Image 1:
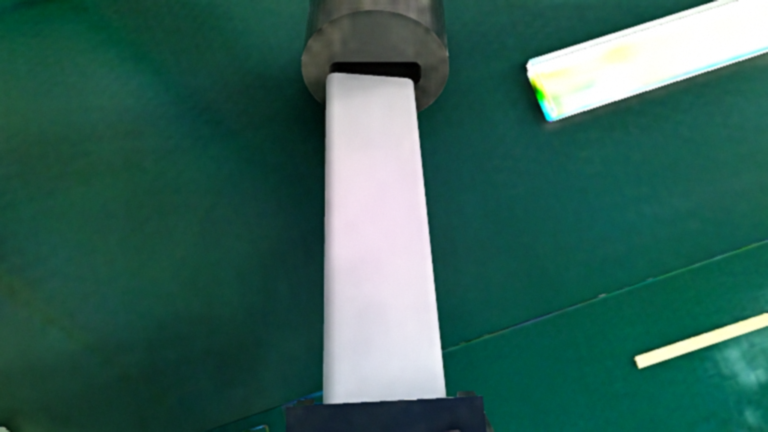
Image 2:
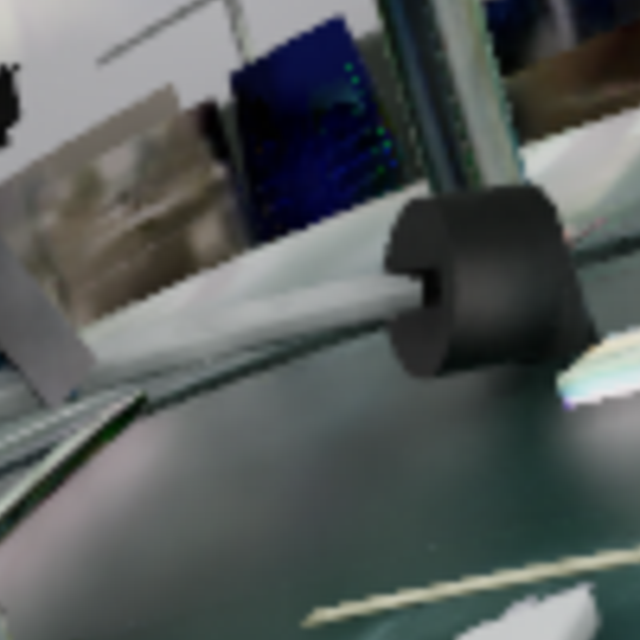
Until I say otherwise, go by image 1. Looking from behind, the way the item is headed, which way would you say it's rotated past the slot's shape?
Clockwise.
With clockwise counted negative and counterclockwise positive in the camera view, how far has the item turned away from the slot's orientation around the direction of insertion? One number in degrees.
-9°
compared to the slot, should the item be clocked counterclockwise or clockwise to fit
counterclockwise
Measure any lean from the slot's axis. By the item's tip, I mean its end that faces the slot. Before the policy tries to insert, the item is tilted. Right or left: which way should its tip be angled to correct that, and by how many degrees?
Right, 3 degrees
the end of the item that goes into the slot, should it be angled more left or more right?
right
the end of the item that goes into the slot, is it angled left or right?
left
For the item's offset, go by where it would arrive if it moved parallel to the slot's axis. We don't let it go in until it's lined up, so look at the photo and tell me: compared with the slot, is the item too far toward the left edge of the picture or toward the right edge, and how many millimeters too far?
Toward the left edge, 2.4 mm
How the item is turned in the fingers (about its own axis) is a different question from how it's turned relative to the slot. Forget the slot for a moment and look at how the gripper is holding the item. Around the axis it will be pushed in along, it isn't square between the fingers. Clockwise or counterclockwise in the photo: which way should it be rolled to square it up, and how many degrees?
counterclockwise, 10 degrees
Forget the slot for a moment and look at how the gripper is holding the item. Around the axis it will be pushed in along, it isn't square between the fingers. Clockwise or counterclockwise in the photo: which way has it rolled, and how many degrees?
clockwise, 10 degrees
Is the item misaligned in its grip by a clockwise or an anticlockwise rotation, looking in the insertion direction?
Clockwise
